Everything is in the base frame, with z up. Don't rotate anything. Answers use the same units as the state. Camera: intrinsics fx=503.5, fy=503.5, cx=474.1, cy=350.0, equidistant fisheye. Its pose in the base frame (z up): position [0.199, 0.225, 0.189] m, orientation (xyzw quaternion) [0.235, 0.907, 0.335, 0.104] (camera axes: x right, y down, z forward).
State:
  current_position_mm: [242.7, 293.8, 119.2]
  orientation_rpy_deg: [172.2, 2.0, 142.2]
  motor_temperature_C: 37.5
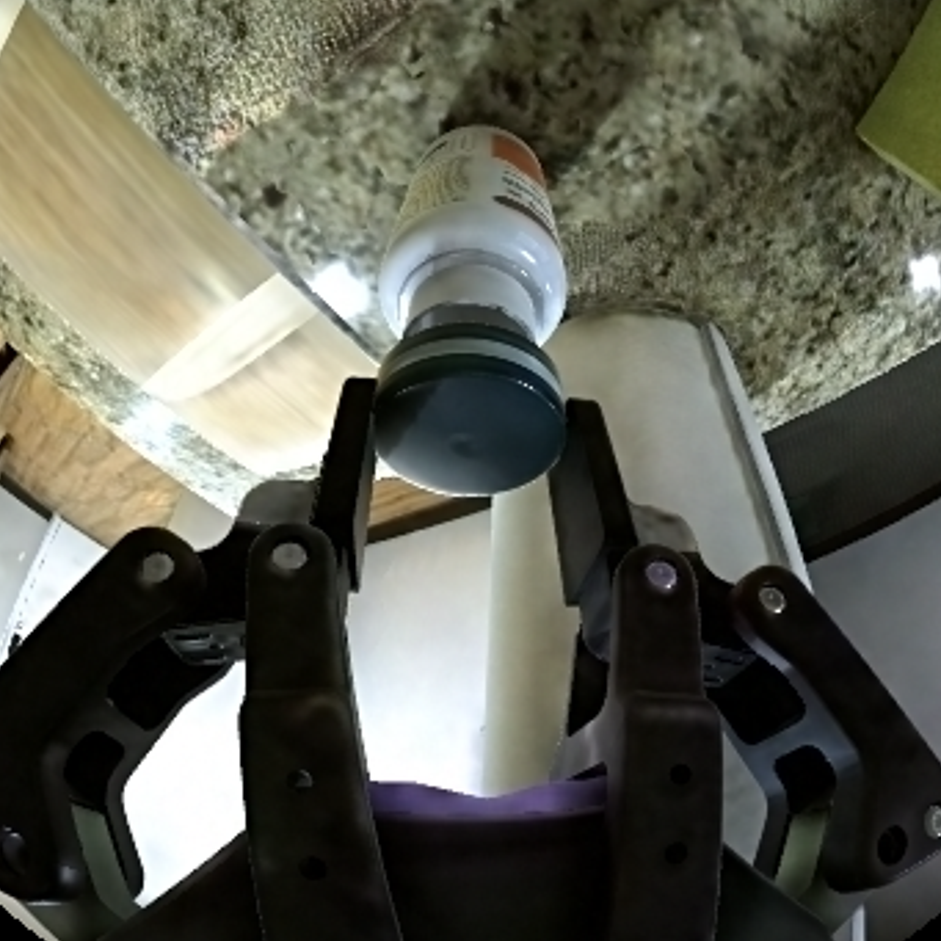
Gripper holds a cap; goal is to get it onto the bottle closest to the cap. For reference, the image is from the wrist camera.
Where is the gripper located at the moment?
[242.7, 293.8, 119.2]
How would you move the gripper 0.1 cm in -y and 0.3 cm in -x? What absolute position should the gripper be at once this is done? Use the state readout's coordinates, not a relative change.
[239.7, 292.8, 119.2]
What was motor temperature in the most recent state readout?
37.5 C
